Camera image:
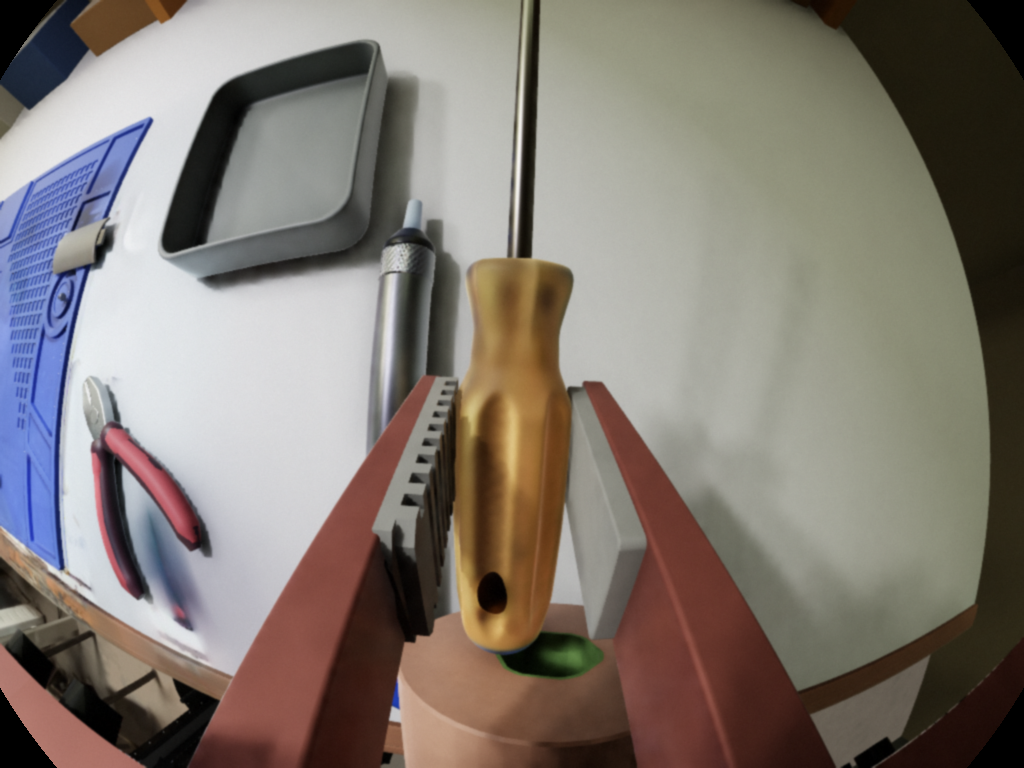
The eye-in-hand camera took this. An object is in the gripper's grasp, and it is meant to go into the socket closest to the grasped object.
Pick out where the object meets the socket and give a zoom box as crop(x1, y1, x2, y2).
crop(190, 200, 680, 690)
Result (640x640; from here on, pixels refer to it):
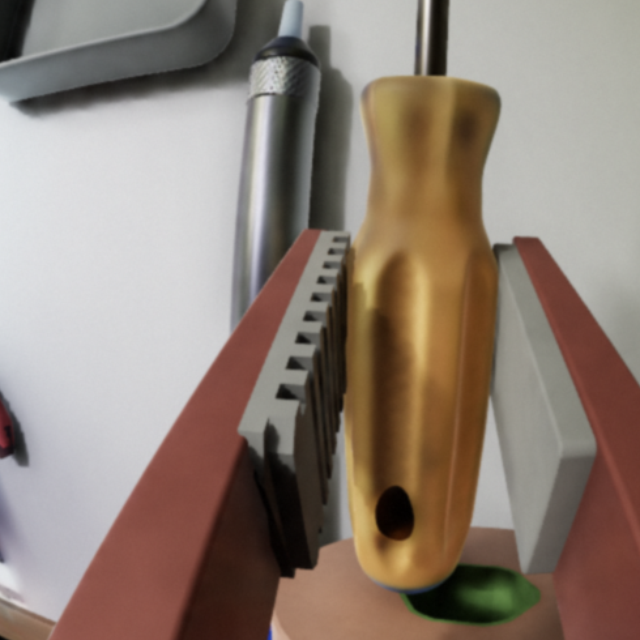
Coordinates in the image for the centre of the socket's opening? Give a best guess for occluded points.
(468, 591)
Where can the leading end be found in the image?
(407, 572)
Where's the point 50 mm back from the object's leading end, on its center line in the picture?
(420, 288)
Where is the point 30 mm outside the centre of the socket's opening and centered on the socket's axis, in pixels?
(477, 421)
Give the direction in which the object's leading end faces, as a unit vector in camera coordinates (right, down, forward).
[-0.05, 0.99, 0.13]
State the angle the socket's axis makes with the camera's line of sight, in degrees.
61.8°
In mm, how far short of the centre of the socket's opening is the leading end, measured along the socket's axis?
2.0 mm
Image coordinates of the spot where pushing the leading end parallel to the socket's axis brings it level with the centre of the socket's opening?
(406, 582)
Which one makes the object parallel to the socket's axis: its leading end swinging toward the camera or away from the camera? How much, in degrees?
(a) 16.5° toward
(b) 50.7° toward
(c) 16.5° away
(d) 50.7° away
a
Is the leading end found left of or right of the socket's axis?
Left
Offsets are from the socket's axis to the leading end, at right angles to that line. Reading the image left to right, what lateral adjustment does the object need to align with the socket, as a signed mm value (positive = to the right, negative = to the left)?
+10.3 mm
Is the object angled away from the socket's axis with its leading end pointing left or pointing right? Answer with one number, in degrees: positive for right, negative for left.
-1.7
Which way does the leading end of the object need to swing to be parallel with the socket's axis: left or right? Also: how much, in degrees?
Right, 1.7°
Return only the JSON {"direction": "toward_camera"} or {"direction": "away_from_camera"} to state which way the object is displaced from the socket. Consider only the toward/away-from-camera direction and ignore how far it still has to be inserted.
{"direction": "away_from_camera"}
